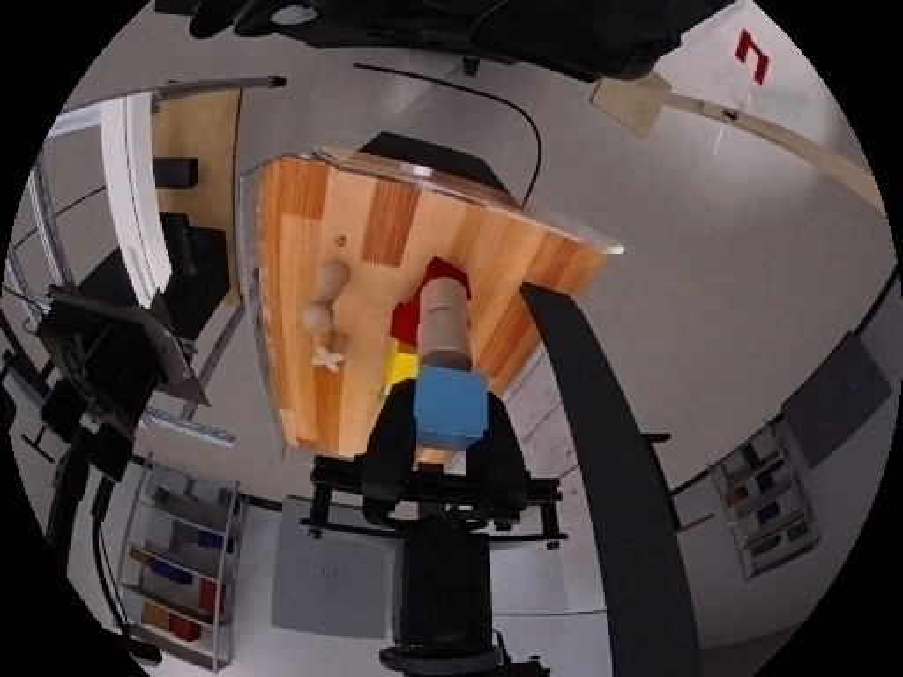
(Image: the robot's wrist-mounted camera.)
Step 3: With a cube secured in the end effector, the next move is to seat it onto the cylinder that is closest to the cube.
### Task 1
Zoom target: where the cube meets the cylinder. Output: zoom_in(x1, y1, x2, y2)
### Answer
zoom_in(380, 290, 560, 470)
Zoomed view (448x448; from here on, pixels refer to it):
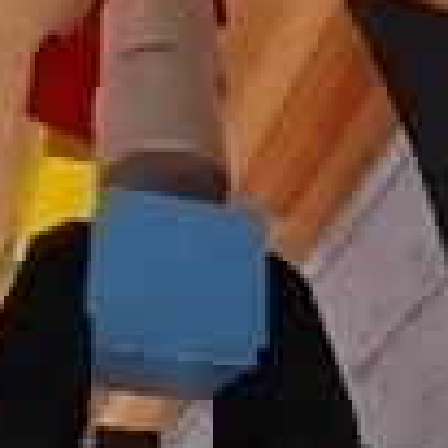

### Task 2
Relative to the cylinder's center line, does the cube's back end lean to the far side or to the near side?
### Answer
far side

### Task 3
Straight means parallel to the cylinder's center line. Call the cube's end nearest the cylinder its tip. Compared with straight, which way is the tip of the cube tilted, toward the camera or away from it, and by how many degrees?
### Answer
Toward the camera, 12.1°

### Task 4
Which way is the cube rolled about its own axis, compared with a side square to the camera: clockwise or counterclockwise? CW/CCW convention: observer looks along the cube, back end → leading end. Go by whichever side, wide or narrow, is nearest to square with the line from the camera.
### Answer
clockwise

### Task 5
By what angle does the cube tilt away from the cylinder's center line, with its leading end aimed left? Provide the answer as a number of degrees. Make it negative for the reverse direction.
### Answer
-6.6

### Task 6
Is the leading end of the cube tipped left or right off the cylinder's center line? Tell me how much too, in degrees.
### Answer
right, 6.6°

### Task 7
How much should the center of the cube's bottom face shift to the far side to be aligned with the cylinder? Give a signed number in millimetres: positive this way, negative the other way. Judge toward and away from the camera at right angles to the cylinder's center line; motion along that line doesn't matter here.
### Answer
5.4

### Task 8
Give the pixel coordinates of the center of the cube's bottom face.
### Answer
(165, 231)

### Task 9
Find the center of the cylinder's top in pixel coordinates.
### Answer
(163, 194)

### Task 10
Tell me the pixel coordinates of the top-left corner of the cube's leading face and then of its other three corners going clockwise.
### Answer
(100, 183), (266, 210), (218, 270), (77, 248)

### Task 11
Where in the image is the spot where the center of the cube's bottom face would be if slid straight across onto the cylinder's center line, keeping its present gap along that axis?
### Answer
(166, 248)

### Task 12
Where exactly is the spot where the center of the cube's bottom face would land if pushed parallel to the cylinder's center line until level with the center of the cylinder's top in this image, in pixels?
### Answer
(162, 177)
